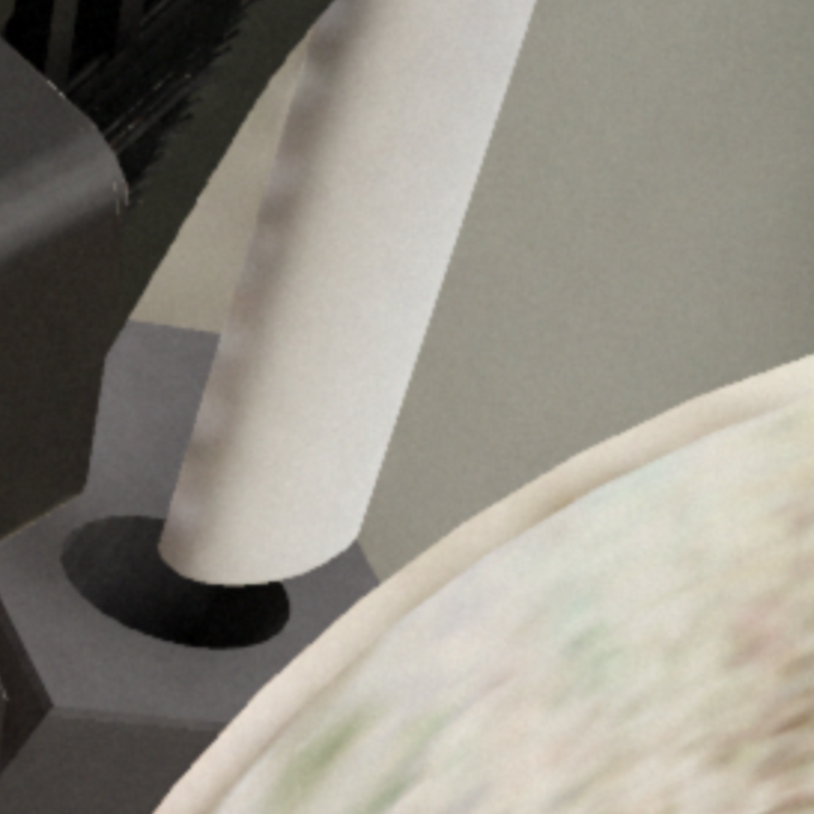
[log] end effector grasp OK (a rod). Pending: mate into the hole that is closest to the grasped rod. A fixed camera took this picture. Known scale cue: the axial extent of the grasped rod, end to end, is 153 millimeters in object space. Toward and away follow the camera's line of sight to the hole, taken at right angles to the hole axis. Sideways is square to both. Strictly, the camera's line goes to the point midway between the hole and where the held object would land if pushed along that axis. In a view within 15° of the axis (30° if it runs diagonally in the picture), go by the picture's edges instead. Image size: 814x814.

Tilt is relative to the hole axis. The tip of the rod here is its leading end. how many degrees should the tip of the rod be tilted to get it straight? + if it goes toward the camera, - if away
+14°
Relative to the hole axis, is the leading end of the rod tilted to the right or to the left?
Right
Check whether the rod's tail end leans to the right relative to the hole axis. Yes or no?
No
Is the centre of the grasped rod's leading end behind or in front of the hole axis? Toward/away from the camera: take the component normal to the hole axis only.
In front
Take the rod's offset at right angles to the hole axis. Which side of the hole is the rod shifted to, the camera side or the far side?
The camera side, 2 mm.
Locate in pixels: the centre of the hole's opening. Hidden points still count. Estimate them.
x=177, y=582
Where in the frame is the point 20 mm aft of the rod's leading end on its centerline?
x=334, y=300
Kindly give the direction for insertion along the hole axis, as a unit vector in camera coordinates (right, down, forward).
[-0.51, 0.64, 0.57]
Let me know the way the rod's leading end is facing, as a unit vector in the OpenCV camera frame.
[-0.21, 0.64, 0.74]
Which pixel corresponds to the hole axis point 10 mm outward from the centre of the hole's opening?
x=265, y=466
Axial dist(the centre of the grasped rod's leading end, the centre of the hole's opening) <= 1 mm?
No
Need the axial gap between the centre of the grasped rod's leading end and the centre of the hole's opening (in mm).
7 mm
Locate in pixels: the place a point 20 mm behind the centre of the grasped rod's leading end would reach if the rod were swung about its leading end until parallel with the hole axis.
x=441, y=306
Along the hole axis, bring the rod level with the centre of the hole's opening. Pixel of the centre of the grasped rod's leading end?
x=197, y=622
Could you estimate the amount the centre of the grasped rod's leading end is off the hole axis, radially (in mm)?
3 mm
